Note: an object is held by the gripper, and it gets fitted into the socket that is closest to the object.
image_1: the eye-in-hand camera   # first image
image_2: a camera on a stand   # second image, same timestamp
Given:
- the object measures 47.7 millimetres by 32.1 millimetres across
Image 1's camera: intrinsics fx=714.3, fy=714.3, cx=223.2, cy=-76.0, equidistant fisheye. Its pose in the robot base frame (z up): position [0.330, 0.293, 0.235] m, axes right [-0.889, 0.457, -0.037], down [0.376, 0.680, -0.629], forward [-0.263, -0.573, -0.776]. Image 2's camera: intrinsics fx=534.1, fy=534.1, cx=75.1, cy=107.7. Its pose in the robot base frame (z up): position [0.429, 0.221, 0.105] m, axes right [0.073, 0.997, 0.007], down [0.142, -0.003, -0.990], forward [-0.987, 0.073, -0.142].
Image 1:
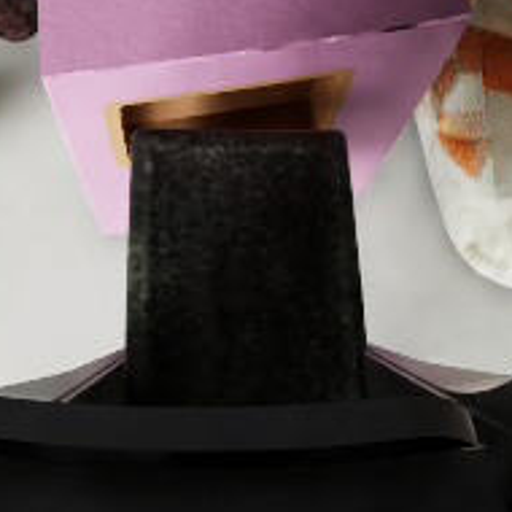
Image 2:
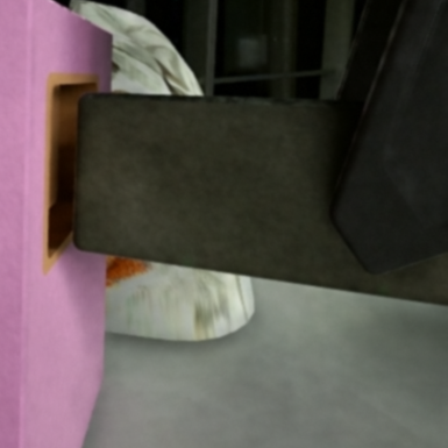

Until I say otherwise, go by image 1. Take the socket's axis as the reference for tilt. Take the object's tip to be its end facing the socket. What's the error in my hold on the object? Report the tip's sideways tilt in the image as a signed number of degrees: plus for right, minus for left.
9°
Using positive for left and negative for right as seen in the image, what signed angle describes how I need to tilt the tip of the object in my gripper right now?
9°
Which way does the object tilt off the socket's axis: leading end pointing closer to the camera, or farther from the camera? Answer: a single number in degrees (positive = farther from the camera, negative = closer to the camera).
1
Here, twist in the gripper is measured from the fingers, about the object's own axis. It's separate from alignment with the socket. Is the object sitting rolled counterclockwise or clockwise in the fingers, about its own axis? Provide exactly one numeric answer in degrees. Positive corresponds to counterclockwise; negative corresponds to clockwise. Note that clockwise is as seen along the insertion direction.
-6
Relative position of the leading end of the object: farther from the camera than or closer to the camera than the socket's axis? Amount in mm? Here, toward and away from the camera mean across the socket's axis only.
farther, 0.7 mm
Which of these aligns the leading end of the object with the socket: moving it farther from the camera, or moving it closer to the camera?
closer
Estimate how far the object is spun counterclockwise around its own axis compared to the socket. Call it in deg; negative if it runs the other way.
-3
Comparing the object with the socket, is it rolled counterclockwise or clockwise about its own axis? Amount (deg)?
clockwise, 3°
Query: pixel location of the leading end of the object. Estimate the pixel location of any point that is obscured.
(234, 153)
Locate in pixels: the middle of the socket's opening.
(228, 122)
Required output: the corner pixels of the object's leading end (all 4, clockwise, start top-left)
(132, 123), (346, 126), (318, 175), (135, 173)
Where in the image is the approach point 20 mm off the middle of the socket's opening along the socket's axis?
(244, 199)
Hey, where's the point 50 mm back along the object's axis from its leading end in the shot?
(240, 362)
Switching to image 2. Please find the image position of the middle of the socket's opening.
(76, 155)
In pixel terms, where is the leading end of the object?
(108, 160)
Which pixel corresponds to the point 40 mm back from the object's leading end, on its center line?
(288, 175)
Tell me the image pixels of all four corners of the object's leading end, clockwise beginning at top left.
(74, 92), (137, 96), (132, 208), (68, 251)
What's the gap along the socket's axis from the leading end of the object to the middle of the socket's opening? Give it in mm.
7.8 mm
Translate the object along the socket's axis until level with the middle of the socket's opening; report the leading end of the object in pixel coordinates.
(76, 158)
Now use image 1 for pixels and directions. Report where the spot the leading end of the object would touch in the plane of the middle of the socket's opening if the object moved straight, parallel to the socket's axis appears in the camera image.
(228, 123)
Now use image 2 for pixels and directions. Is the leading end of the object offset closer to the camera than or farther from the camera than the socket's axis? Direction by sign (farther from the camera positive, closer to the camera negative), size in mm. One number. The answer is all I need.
0.1
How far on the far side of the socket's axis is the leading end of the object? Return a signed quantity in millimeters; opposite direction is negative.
0.1
